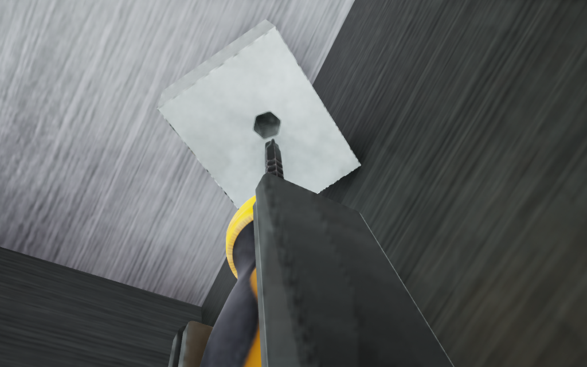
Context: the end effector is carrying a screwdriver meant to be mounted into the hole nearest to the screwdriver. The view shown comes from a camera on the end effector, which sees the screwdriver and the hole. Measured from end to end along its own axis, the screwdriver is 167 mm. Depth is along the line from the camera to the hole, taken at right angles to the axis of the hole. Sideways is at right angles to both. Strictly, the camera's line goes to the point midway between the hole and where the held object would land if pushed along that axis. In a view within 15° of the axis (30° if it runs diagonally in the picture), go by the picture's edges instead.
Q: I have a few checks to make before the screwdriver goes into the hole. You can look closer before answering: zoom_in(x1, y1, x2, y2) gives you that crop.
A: zoom_in(210, 110, 310, 210)
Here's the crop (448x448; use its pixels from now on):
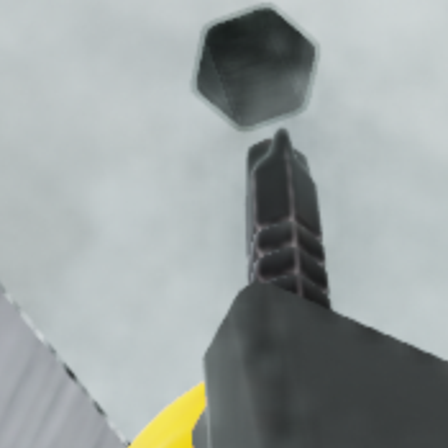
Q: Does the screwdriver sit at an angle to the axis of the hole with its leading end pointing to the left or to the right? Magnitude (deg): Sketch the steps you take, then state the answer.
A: Leading end at (276, 139)
20 mm back along its center line: (283, 224)
If it were straight, that would be at (308, 220)
The difference has a component of 24.8 px to the left
At about 12.66 px/mm, that's 24.8 / 12.66 = 2.0 mm
Its back end leans asin(2.0 / 20) = 6° that way, so its leading end points to the right
=> 6 deg right
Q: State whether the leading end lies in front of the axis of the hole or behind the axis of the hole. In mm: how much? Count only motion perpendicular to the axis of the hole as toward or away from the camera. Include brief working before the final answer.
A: Leading end at (276, 139), hole at (255, 68)
Gap along the axis ≈ 13.3 mm
Pushed straight in, it lands at (257, 94)
Its miss has a component of 24.8 px away from the viewer
Scale that way ≈ 10.33 px/mm
Offset = 24.8 / 10.33 = 2.4 mm
=> 2.4 mm behind
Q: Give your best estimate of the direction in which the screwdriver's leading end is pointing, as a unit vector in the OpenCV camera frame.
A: [-0.07, -0.41, 0.91]
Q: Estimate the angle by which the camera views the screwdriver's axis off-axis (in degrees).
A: 19
